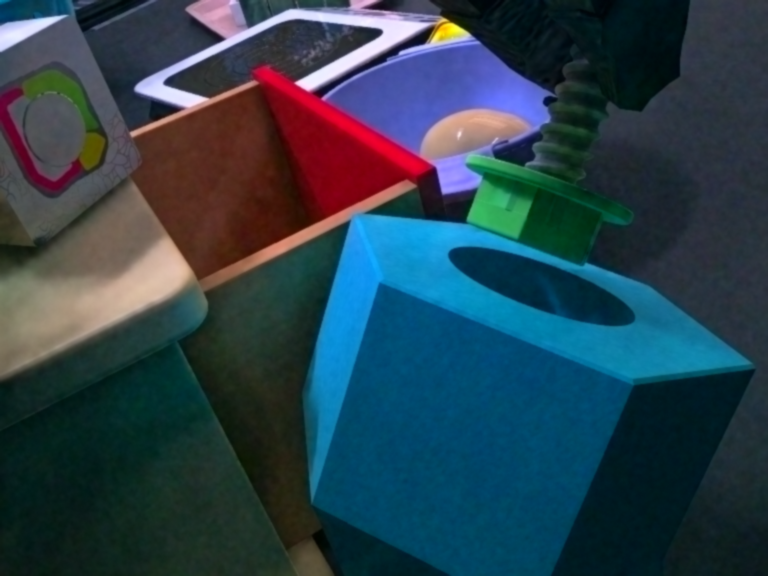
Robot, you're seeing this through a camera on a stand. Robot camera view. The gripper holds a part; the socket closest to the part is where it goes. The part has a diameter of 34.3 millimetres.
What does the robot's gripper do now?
Tilt the part's tail end 12° towards the camera, pivoting on its leading end. Shift the part 5.2 mm right and 6.4 mm towards the camera. Then guide it straight in.
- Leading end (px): (525, 245)
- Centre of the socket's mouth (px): (540, 282)
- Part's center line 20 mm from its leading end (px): (563, 150)
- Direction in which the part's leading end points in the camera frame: [-0.35, 0.93, 0.11]
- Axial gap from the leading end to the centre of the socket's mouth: 4.7 mm
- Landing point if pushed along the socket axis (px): (517, 267)
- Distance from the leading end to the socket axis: 8.2 mm
